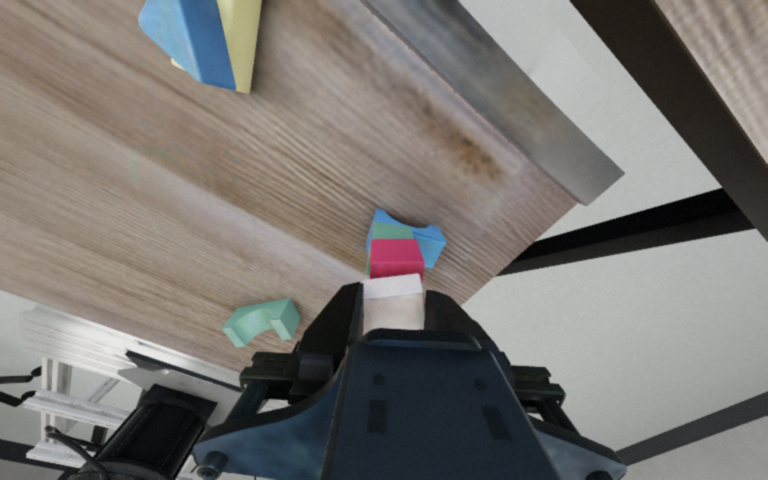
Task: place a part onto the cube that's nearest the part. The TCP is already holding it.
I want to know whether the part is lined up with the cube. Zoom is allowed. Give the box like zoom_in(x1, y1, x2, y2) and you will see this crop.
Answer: zoom_in(330, 220, 460, 350)
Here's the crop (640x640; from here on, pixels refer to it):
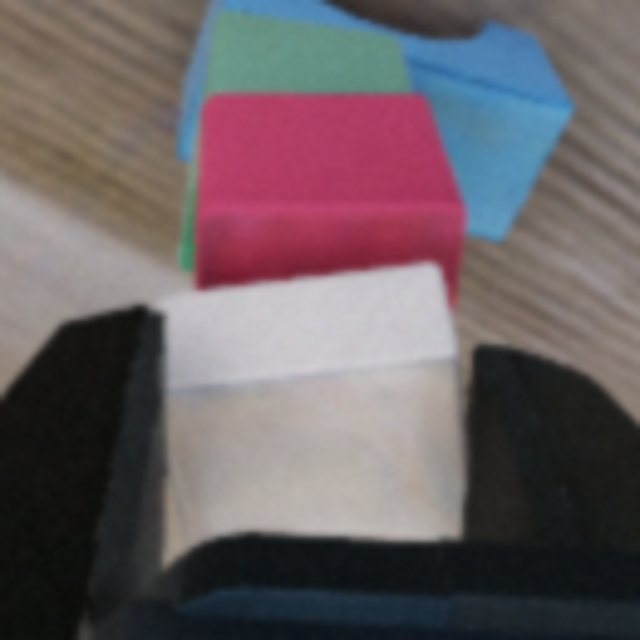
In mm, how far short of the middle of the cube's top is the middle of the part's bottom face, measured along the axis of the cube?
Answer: 4 mm
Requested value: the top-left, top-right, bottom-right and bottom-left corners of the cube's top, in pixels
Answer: (193, 207), (470, 211), (442, 425), (194, 422)
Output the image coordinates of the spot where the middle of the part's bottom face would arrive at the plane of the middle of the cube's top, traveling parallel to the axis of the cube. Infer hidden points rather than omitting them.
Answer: (312, 354)
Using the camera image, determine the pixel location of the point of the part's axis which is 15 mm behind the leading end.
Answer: (319, 482)
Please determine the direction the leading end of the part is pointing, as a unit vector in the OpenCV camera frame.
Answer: [0.00, -0.49, 0.87]
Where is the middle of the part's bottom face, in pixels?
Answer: (314, 376)
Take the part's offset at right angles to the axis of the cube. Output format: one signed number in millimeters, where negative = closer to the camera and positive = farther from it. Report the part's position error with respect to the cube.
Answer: 5
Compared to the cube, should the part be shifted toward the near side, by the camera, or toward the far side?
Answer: Toward the near side, 5 mm.
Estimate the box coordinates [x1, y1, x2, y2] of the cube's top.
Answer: [193, 207, 470, 425]
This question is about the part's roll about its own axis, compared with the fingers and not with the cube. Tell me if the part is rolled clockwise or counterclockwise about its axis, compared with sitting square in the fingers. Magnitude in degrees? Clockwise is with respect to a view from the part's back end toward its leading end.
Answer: counterclockwise, 11.5°
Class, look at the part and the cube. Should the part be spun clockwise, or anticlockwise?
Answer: clockwise
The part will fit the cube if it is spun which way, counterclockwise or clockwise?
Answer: clockwise
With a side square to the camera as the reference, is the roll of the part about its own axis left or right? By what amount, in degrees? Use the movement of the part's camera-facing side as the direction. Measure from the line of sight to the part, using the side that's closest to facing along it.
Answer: left, 5.6°
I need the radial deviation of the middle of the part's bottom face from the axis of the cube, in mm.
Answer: 5 mm
